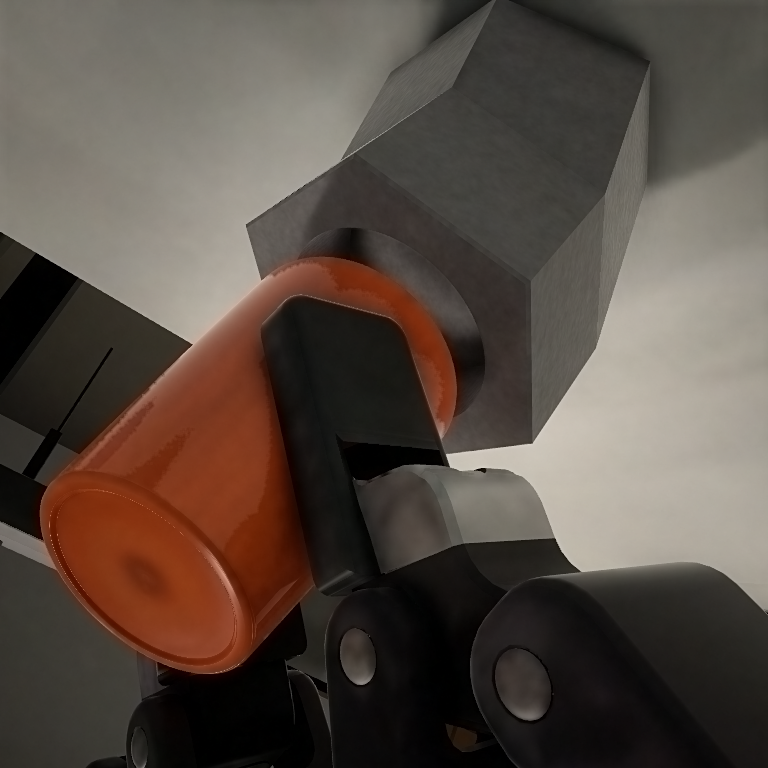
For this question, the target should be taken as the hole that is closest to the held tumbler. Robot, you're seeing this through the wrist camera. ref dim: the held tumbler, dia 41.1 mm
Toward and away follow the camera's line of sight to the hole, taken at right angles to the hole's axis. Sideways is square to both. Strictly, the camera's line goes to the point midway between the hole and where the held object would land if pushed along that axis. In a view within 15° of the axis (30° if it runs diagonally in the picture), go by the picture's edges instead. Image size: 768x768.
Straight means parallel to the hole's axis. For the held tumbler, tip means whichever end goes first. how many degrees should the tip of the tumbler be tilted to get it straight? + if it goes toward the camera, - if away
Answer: +14.3°
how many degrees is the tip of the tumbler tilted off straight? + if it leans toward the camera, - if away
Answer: -14.3°
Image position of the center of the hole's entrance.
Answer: (382, 332)
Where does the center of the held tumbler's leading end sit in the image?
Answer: (344, 369)
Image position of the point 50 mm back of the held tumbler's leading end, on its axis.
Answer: (154, 565)
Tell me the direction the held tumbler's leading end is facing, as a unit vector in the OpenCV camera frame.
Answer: [0.41, -0.48, 0.78]
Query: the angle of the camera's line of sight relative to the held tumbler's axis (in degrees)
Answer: 40.2°
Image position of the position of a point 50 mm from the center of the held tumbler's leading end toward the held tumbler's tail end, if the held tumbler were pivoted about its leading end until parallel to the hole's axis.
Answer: (122, 587)
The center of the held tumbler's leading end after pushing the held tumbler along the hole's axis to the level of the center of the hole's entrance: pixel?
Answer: (382, 331)
